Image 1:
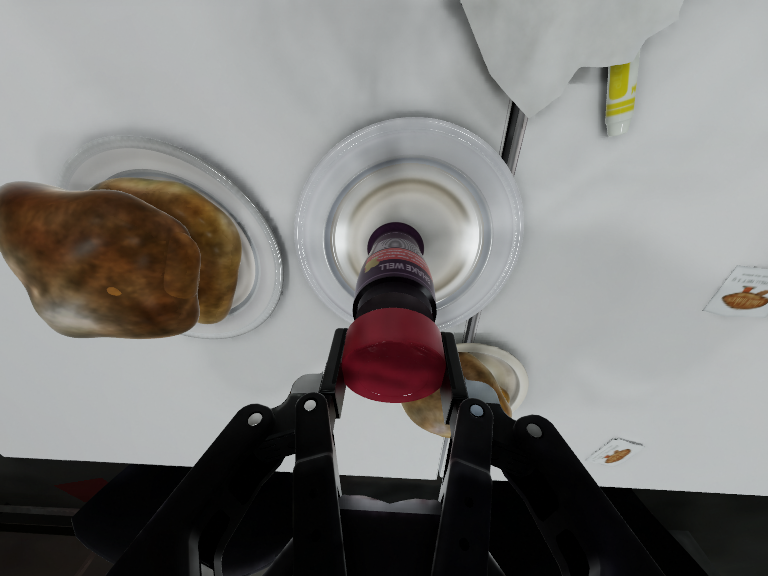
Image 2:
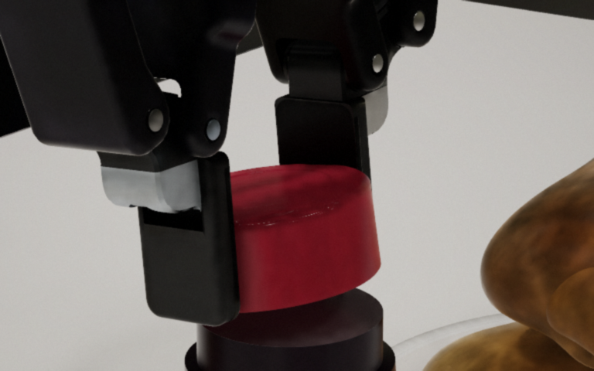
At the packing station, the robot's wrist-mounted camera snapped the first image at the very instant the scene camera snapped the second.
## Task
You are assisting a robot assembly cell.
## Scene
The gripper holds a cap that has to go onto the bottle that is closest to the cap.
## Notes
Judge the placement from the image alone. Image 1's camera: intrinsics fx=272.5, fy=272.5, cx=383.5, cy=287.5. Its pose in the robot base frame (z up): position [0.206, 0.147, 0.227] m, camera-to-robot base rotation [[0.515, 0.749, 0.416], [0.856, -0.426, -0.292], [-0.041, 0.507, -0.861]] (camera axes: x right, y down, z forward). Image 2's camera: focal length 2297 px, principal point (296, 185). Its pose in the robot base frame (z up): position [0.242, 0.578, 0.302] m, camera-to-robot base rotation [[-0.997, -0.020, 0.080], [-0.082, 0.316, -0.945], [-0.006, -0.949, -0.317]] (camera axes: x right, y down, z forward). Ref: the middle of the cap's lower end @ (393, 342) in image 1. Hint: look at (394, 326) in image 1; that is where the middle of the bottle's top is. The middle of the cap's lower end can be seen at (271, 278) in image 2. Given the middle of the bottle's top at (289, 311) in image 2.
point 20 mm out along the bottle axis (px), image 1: (393, 353)
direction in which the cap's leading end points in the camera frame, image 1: [0.03, -0.63, 0.78]
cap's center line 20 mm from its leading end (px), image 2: (259, 193)
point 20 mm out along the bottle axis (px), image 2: (288, 226)
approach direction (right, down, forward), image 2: [0.01, 0.95, 0.32]
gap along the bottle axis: 6.6 mm
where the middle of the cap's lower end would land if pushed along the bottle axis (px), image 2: (272, 305)
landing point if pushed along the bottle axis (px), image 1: (393, 333)
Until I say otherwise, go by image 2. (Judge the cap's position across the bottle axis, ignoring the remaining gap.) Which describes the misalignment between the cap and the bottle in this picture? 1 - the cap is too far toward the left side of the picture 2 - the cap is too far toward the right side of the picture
1
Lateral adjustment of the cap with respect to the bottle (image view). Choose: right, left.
Right
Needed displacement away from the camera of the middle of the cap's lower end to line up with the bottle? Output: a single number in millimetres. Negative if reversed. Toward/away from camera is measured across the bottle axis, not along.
-3.2
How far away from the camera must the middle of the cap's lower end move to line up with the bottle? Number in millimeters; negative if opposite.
-3.2
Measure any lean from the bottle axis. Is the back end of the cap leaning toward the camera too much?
No
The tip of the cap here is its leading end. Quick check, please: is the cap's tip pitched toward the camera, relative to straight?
Yes
